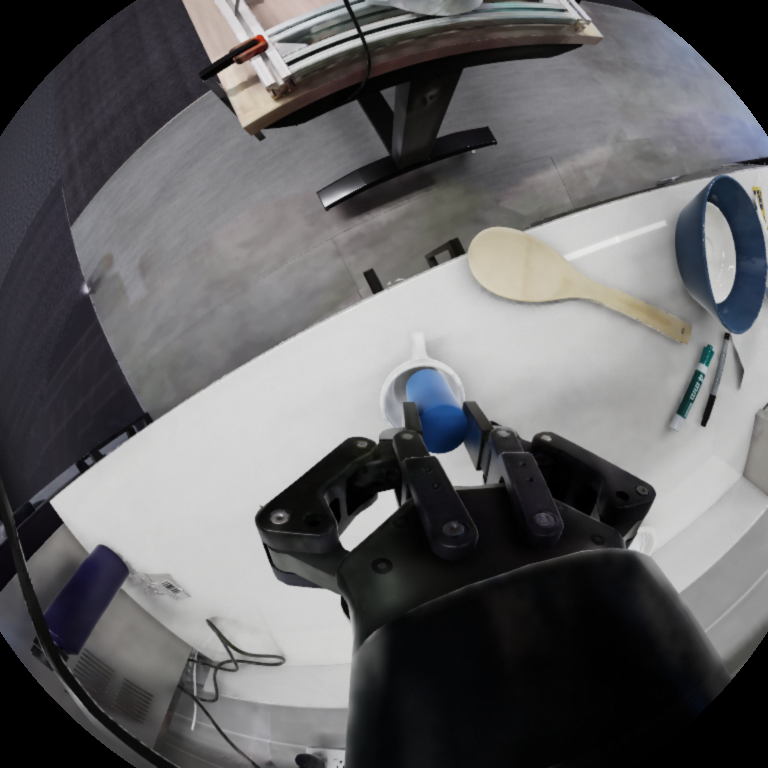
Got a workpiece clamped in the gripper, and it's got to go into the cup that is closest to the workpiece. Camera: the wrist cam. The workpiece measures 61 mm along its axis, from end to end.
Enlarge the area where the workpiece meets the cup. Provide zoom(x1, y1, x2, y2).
zoom(320, 310, 490, 480)
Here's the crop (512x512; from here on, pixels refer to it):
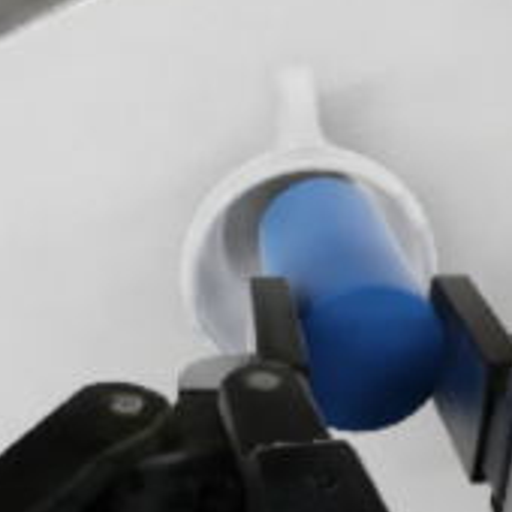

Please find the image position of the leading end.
x=321, y=238

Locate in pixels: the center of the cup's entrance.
x=312, y=283

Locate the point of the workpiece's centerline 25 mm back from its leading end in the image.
x=337, y=280

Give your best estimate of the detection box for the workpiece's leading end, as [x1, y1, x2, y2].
[258, 177, 383, 295]

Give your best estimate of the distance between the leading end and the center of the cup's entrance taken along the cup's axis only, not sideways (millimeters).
5

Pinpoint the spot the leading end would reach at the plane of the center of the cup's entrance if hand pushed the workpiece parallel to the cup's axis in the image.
x=318, y=230

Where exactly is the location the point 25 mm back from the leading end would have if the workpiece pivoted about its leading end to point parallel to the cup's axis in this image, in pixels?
x=335, y=278

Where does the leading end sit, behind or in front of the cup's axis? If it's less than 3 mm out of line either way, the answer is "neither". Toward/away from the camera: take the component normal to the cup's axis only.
In front

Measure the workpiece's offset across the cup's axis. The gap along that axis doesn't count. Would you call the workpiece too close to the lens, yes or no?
Yes

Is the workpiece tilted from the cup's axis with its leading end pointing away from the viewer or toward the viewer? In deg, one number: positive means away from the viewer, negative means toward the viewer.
-1

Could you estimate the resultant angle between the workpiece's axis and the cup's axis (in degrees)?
1

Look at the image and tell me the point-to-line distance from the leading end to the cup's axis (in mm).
13
